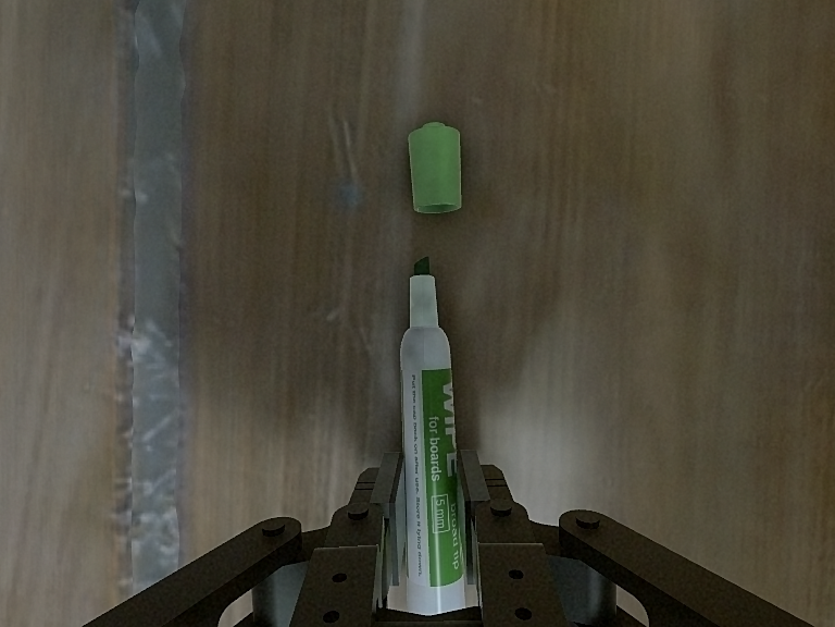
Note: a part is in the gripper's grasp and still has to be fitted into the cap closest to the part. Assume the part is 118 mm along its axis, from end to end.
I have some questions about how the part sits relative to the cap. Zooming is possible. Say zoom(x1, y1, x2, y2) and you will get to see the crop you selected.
zoom(320, 180, 520, 380)
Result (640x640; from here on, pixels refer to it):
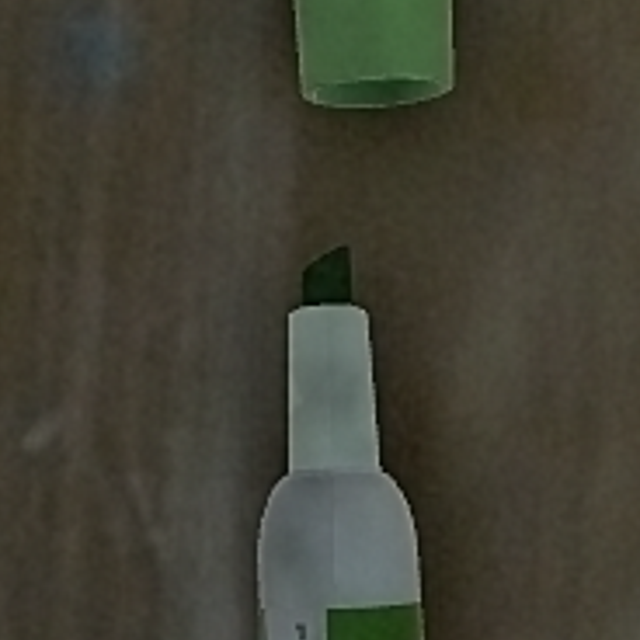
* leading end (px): (333, 245)
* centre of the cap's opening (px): (377, 92)
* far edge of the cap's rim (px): (377, 105)
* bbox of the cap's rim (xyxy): [312, 77, 442, 105]
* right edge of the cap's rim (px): (443, 88)
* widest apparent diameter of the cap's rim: 130 px
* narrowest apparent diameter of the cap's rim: 26 px
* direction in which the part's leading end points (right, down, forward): [-0.04, -1.00, 0.06]
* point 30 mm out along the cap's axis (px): (393, 382)
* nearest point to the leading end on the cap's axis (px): (385, 244)
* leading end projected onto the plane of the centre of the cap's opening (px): (325, 90)
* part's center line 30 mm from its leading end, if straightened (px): (349, 538)
